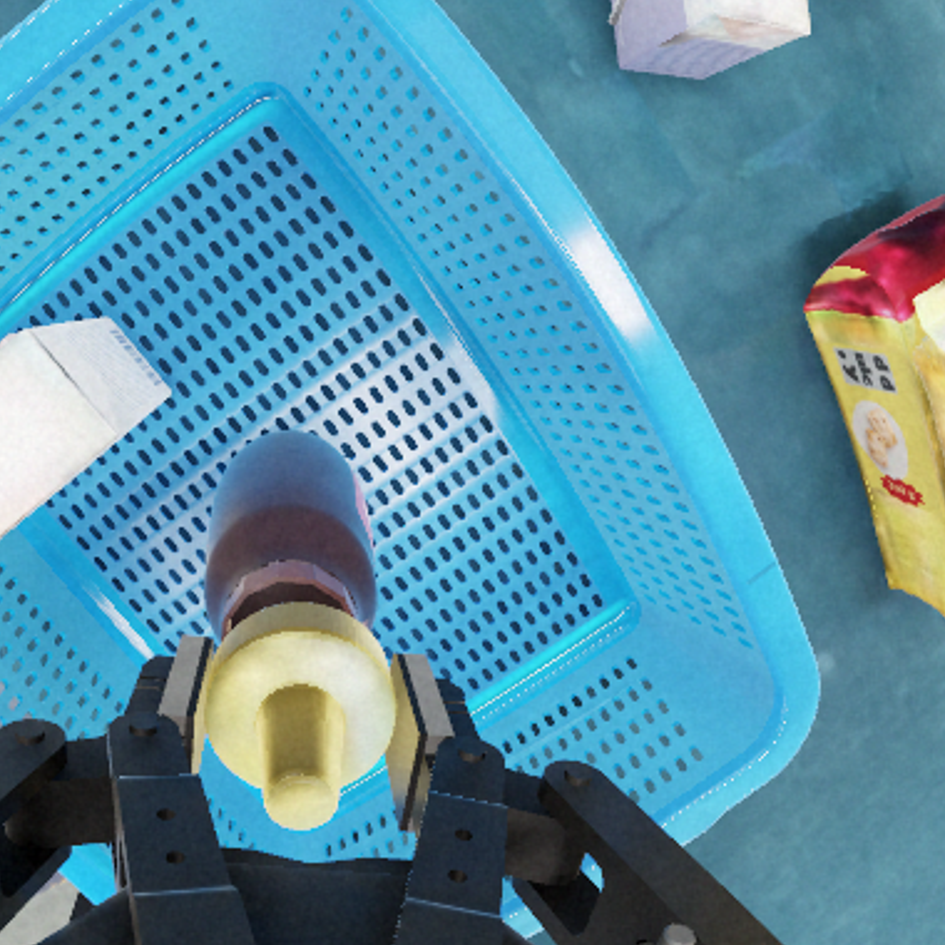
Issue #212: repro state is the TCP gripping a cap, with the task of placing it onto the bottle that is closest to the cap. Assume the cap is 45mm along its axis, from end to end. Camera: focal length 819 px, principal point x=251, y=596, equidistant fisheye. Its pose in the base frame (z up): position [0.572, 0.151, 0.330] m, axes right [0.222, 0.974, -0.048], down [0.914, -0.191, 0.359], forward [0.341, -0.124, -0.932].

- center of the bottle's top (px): x=290, y=642
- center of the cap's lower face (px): x=299, y=685
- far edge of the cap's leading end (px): x=299, y=761
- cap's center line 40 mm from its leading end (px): x=300, y=788
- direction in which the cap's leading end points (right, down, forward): [0.05, -0.36, 0.93]
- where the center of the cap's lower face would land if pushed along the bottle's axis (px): x=299, y=649
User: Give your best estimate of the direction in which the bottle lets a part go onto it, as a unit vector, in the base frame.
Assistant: [0.00, 0.00, -1.00]
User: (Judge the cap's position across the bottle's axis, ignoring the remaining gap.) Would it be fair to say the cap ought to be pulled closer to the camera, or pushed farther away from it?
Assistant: pulled
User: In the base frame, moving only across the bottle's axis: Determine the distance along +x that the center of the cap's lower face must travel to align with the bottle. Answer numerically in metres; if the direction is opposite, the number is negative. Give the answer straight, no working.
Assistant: -0.002
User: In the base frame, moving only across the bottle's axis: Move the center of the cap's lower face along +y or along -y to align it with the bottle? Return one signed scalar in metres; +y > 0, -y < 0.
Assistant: -0.002
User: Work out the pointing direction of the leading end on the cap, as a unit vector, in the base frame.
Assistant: [0.00, 0.00, -1.00]
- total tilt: 0 degrees
